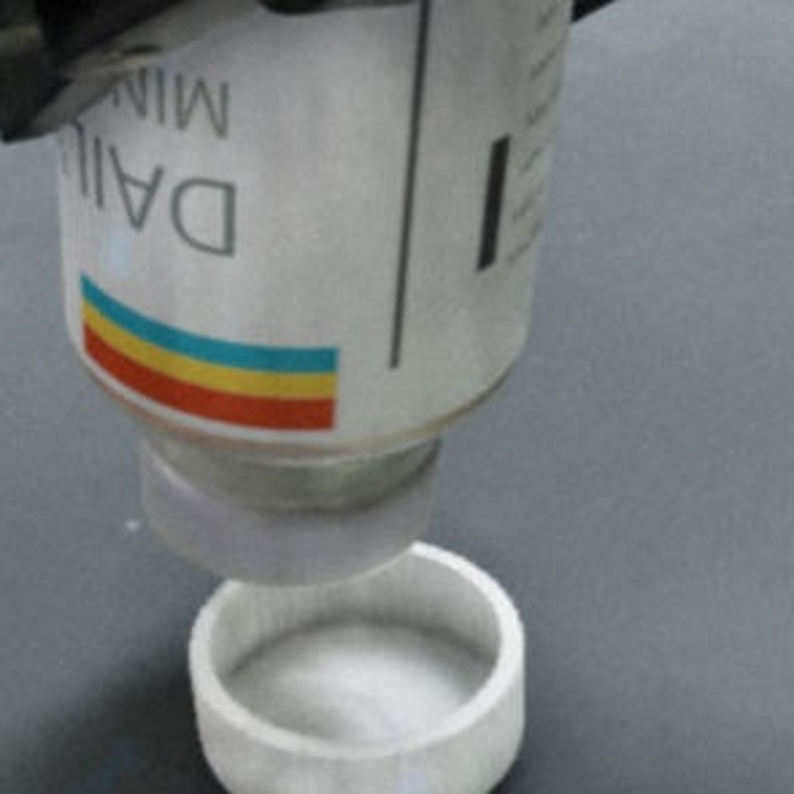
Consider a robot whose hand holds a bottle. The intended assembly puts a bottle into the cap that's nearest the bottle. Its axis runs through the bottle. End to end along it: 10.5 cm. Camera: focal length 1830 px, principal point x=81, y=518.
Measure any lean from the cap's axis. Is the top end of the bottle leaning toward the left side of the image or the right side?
Right side
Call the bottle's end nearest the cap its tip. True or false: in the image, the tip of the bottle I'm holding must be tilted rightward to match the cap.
True
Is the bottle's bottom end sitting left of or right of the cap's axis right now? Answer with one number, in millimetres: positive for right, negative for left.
-6.5
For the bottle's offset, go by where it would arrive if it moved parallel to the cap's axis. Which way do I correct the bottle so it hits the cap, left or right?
right
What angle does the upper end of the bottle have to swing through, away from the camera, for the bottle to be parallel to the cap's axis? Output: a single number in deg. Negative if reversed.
3.4
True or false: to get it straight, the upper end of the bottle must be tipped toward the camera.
False
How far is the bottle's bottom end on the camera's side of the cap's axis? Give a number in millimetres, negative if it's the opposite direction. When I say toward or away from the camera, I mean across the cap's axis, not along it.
-9.7
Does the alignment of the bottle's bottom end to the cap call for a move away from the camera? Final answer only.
No
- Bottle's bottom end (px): x=286, y=488
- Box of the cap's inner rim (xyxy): [209, 547, 501, 740]
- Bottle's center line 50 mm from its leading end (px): x=301, y=111
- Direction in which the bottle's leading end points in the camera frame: [0.04, 0.75, 0.65]
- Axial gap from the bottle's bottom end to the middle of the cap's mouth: 15.8 mm
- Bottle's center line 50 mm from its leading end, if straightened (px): x=249, y=101
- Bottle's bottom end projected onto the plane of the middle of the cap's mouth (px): x=296, y=590
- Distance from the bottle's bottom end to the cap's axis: 11.6 mm
